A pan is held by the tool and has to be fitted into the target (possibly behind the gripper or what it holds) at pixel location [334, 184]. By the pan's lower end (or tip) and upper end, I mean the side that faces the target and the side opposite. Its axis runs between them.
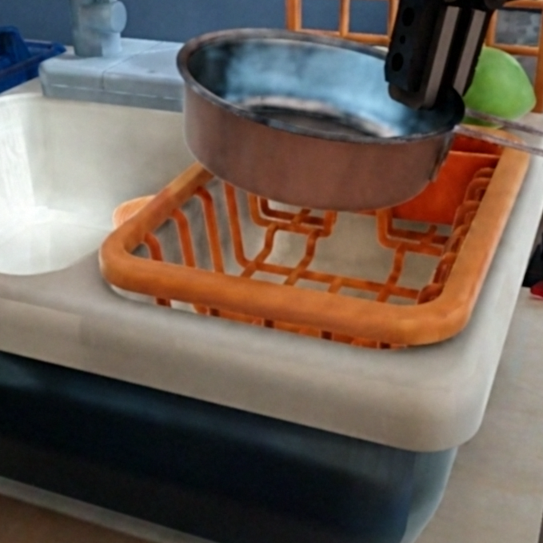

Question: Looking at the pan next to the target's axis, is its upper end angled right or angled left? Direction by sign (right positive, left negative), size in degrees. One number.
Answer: 10.4

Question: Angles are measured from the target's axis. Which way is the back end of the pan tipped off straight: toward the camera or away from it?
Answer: The back end is tipped toward the camera.

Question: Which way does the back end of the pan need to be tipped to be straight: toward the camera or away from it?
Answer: The back end needs to be tipped away from the camera.

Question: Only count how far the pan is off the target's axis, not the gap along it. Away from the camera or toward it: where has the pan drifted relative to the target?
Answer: Away from it

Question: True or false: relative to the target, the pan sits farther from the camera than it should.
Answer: True

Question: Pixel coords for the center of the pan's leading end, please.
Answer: [306, 155]

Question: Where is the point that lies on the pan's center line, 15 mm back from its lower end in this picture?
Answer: [313, 116]

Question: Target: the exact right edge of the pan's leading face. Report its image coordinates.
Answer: [424, 175]

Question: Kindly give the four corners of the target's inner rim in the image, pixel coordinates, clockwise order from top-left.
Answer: [100, 250], [273, 108], [511, 135], [435, 311]

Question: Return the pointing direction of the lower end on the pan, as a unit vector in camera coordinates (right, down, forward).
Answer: [-0.16, 0.86, 0.48]

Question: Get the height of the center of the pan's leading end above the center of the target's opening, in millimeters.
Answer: 9.7

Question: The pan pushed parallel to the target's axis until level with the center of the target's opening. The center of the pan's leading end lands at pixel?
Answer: [306, 180]

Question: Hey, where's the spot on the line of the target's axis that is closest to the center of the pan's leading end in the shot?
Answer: [334, 159]

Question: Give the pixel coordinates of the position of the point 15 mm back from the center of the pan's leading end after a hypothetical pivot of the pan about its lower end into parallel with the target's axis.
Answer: [306, 115]
